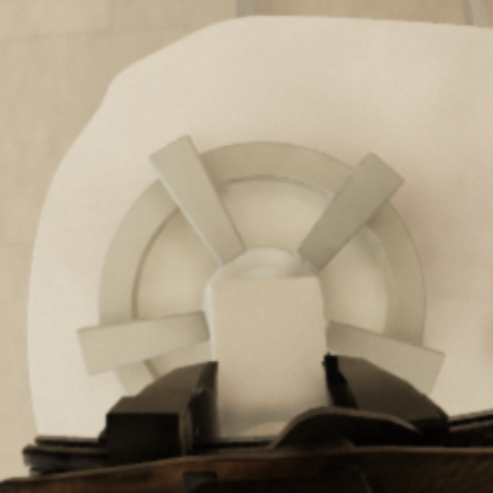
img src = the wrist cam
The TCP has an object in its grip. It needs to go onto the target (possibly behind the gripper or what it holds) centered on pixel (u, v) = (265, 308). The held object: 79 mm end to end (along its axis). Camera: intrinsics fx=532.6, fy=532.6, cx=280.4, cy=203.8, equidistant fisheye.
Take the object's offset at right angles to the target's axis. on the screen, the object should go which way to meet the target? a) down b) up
b

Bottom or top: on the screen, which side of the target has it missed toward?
bottom

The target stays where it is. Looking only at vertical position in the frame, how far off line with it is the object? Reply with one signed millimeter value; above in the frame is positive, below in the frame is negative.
-4.3 mm

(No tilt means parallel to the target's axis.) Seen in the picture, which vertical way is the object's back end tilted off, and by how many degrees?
Down, 24°

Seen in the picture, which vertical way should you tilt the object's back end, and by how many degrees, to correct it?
Up, 24°

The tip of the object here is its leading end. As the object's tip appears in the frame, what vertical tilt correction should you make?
Tip tilted down

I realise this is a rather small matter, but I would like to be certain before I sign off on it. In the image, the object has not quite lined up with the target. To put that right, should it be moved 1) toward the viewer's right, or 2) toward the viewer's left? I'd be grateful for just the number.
1
